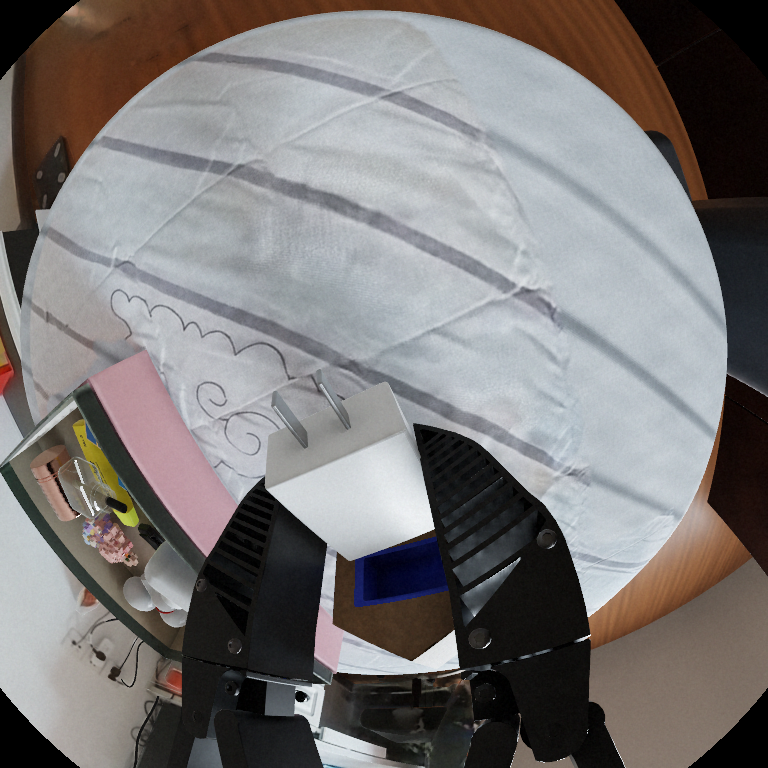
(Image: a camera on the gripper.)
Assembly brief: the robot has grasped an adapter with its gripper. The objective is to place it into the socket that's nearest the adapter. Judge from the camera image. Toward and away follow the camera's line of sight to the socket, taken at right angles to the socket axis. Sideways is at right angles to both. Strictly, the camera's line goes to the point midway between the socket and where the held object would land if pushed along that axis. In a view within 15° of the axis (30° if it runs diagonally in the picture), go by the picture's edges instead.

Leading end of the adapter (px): (393, 520)
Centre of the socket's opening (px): (405, 571)
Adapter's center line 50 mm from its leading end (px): (321, 423)
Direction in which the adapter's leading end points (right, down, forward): [0.36, 0.73, 0.58]
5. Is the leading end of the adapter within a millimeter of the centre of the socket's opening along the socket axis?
No
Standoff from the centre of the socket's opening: 32 mm
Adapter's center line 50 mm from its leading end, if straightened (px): (314, 417)
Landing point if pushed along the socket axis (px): (423, 557)
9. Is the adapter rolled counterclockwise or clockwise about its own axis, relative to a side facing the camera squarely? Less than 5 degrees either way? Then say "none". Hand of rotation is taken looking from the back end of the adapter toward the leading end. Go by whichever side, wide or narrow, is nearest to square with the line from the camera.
Clockwise
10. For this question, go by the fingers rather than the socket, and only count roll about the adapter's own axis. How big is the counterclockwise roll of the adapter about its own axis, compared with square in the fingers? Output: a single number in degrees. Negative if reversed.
+11
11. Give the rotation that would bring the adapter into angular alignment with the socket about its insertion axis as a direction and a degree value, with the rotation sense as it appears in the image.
clockwise 10 deg
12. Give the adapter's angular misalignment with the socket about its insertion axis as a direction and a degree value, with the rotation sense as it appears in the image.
anticlockwise 10 deg
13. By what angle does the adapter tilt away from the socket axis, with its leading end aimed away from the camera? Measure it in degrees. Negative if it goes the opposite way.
+5
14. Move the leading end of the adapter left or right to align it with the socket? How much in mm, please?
Left, 9 mm
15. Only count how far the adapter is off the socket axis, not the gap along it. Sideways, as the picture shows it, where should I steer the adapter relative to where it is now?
Further left
